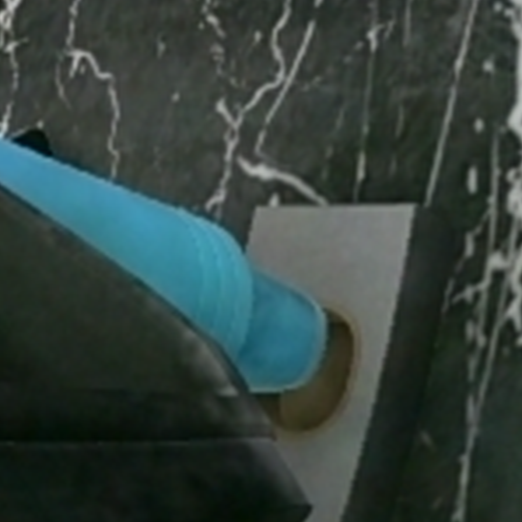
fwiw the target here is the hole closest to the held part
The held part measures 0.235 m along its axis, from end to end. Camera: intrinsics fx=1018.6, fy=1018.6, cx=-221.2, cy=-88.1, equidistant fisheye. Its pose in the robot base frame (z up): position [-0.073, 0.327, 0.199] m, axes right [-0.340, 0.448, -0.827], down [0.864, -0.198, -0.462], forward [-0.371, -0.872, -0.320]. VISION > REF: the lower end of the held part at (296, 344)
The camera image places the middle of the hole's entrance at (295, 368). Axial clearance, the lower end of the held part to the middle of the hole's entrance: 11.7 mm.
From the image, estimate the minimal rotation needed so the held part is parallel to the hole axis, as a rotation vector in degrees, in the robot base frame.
[-1, -3, 0]
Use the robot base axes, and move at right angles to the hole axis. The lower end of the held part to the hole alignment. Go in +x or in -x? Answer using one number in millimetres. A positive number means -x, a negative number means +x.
-3
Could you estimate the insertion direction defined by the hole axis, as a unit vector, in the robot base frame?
[0.00, 0.00, -1.00]
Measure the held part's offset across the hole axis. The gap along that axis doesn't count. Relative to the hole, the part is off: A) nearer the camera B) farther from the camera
A
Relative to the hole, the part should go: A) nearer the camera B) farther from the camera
B
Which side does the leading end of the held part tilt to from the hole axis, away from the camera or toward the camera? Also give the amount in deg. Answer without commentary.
toward, 1°
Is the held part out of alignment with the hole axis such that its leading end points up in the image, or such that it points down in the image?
up
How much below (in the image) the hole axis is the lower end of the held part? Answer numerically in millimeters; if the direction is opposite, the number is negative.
-4
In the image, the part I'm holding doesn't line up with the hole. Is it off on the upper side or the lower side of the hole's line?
upper
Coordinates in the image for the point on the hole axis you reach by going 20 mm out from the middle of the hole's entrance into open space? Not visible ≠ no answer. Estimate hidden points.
(240, 349)
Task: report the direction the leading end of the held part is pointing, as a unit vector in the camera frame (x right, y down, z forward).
[0.85, 0.41, 0.32]
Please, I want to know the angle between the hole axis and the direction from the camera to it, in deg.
34°
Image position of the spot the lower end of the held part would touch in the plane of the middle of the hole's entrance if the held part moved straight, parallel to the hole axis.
(326, 356)
